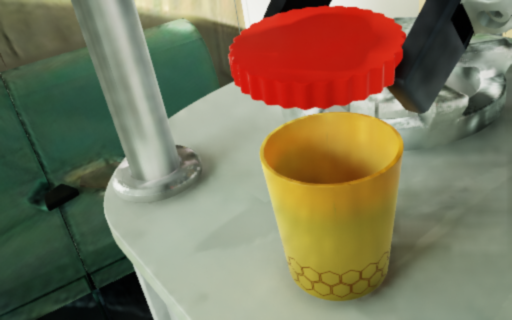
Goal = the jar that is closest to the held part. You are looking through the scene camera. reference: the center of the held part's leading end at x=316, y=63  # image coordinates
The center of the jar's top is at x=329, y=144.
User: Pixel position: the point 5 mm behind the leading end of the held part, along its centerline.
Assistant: x=315, y=48
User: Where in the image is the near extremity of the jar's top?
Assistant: x=333, y=185
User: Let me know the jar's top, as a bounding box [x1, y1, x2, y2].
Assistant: [259, 111, 403, 185]
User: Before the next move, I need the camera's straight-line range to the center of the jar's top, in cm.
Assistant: 15.5 cm
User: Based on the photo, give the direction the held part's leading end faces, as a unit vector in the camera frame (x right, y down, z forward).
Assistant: [0.13, 0.78, 0.62]
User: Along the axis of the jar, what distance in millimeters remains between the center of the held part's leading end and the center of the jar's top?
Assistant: 26.2 mm
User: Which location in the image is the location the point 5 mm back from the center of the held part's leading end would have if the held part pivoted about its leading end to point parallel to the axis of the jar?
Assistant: x=315, y=47
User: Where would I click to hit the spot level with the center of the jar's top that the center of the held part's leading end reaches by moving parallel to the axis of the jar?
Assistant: x=322, y=140
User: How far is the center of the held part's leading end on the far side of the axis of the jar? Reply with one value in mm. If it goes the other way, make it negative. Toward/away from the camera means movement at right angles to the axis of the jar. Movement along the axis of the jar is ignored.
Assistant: 2.6
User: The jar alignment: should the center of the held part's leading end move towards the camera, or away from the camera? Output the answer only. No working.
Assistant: towards
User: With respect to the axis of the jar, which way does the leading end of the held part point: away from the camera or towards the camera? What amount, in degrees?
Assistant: 6° away
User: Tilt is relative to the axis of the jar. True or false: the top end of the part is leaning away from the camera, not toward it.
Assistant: False
